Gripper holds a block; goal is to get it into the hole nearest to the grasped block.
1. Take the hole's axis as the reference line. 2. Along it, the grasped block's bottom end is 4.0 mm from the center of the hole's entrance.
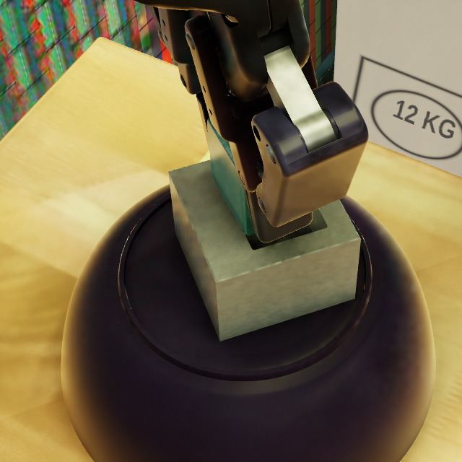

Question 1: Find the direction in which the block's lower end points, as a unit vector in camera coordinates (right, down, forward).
[0.09, 0.60, 0.80]

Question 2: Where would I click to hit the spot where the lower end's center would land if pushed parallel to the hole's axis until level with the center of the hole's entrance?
(258, 201)

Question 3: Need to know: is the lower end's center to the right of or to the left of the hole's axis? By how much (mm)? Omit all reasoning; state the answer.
left, 5.4 mm

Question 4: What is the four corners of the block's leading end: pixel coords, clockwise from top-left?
(211, 178), (268, 154), (306, 212), (247, 237)

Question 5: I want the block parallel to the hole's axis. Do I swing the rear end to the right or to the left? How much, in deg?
right, 3°

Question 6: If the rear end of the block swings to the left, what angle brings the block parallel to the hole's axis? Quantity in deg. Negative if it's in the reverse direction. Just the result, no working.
-3

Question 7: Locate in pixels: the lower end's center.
(258, 195)

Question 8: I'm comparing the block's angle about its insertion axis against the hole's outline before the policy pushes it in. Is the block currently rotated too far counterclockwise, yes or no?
Yes.

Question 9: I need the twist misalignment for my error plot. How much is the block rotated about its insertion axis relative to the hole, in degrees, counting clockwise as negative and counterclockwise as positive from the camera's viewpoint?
6°

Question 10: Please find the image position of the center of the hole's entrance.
(272, 201)

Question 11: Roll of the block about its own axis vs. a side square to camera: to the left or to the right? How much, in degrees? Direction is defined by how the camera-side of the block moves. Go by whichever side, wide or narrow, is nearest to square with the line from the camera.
right, 21°
